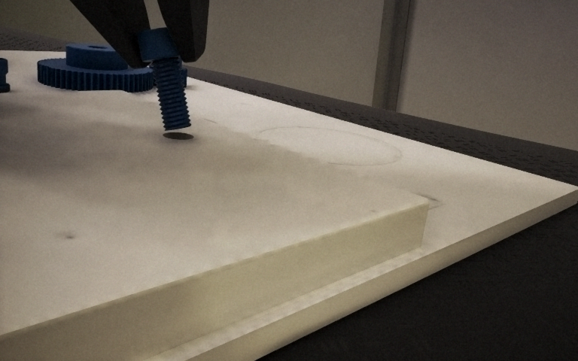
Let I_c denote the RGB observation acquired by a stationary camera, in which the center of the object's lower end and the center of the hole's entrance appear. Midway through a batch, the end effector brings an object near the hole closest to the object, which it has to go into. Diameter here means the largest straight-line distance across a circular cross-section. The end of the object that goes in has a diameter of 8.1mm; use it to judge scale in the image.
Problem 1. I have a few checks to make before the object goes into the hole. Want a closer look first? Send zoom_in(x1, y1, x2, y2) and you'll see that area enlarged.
zoom_in(100, 10, 250, 160)
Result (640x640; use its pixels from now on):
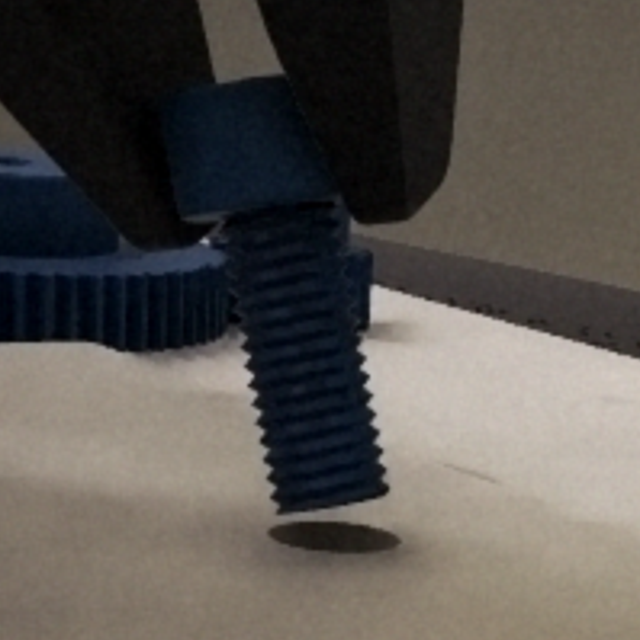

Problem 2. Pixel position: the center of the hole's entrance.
(334, 535)

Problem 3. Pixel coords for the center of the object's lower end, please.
(332, 503)

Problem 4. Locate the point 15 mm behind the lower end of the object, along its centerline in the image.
(291, 284)

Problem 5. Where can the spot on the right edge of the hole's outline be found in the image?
(399, 539)

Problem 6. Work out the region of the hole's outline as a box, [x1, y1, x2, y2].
[269, 520, 399, 551]

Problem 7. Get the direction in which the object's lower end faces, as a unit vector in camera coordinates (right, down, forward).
[0.15, 0.97, 0.18]

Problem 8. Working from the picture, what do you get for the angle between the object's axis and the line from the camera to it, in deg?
86

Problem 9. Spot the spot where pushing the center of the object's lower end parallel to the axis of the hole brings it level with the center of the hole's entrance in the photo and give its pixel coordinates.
(330, 550)

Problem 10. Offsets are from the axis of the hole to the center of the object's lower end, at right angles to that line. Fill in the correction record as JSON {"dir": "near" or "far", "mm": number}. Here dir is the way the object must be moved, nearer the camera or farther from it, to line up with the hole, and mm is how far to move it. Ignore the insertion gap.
{"dir": "far", "mm": 4.4}

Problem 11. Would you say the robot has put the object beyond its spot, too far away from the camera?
No

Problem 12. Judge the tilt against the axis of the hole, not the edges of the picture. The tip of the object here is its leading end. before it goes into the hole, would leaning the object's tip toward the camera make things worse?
yes
